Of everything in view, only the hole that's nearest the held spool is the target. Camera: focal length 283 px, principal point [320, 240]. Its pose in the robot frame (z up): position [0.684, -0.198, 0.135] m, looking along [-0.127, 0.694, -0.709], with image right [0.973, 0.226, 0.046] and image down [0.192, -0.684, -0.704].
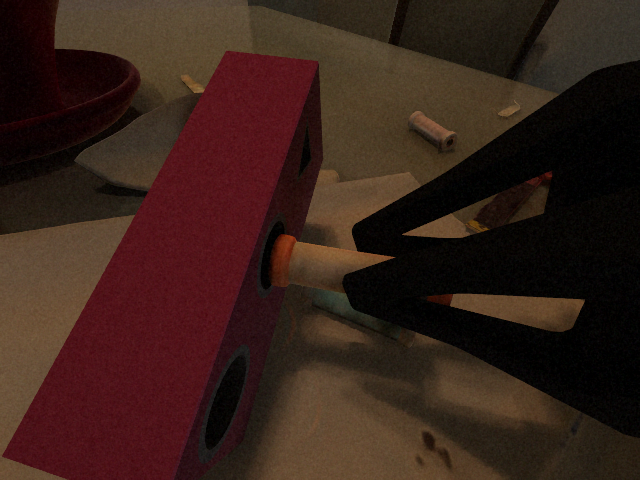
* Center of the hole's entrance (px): [273, 255]
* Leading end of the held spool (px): [275, 259]
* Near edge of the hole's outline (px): [263, 252]
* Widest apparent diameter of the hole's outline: 70 px
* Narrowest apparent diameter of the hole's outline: 19 px
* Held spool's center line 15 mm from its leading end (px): [316, 266]
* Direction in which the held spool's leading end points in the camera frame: [-0.98, -0.15, 0.13]
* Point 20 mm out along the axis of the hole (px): [329, 266]
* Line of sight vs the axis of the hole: 74 degrees
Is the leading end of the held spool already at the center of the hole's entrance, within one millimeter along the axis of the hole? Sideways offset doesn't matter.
Yes
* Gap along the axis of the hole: 0.6 mm
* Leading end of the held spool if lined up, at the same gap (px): [275, 255]
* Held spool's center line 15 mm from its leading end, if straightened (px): [316, 267]
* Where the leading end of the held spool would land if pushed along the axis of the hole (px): [274, 258]
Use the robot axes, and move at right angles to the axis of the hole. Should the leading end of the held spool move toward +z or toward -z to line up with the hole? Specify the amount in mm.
2.1 mm +z
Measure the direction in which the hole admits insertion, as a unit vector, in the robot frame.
[-1.00, 0.00, 0.00]
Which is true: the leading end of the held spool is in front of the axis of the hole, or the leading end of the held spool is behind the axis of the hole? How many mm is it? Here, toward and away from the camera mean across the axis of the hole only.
1.6 mm behind
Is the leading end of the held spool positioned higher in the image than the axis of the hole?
No
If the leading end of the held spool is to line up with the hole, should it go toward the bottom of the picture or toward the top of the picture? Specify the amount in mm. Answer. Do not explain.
1.3 mm up
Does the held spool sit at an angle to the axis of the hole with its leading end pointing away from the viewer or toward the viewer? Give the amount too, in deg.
1 degree away
